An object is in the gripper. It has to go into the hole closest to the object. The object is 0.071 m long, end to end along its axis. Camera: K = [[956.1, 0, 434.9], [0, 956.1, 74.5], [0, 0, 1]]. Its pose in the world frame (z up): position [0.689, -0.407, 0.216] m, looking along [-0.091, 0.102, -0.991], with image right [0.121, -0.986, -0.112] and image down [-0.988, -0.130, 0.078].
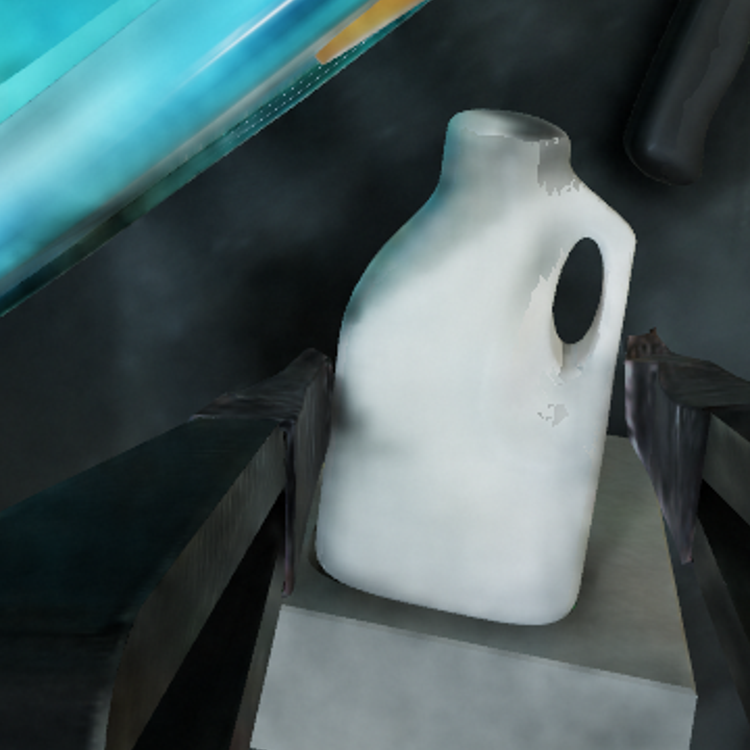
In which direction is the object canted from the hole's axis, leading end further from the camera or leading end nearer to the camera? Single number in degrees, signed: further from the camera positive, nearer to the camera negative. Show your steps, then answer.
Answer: Leading end at [448, 551]
50 mm back along its center line: [491, 258]
If it were straight, that would be at [487, 249]
The difference has a component of 7.5 px nearer to the camera
At about 1.75 px/mm, that's 7.5 / 1.75 = 4.3 mm
Its tail end leans asin(4.3 / 50) = 5° that way, so its leading end points further from the camera
Answer: 5

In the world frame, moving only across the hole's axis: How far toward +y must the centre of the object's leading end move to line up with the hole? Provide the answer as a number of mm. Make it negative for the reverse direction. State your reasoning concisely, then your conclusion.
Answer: Move to the right ≈ -0.5 mm, along [0.00, -1.00, -0.03]
Move further from the camera ≈ 3.6 mm, along [0.00, 0.03, -1.00]
y: -0.5 × -1.0 + 3.6 × 0.03 = 0.6 mm
Answer: 0.6

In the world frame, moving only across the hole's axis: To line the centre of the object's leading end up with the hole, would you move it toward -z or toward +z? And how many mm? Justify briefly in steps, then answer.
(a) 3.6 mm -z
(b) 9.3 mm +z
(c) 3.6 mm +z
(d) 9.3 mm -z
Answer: Move to the right ≈ -0.5 mm, along [0.00, -1.00, -0.03]
Move further from the camera ≈ 3.6 mm, along [0.00, 0.03, -1.00]
z: -0.5 × -0.03 + 3.6 × -1.0 = -3.6 mm
Answer: a

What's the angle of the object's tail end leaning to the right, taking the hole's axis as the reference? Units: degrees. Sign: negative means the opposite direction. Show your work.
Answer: Leading end at [448, 551]
50 mm back along its center line: [491, 258]
If it were straight, that would be at [487, 249]
The difference has a component of 4.7 px to the right
At about 6.54 px/mm, that's 4.7 / 6.54 = 0.7 mm
Its tail end leans asin(0.7 / 50) = 1° that way, so its leading end points to the left
Answer: 1

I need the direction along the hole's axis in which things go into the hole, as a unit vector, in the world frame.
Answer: [-1.00, 0.00, 0.00]

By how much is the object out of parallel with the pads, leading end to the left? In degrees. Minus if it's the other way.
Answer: 7

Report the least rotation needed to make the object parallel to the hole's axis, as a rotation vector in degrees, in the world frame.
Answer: [0, 5, 1]

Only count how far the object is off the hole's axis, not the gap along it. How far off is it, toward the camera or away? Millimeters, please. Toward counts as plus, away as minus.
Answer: +3.6 mm

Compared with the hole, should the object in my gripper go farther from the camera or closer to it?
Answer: It should go farther from the camera.

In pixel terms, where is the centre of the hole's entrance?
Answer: [446, 545]

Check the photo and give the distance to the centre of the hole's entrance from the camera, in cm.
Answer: 17.5 cm

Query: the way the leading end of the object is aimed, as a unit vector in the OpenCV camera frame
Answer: [-0.13, 0.98, 0.18]

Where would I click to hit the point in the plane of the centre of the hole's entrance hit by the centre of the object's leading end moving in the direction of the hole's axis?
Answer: [447, 559]
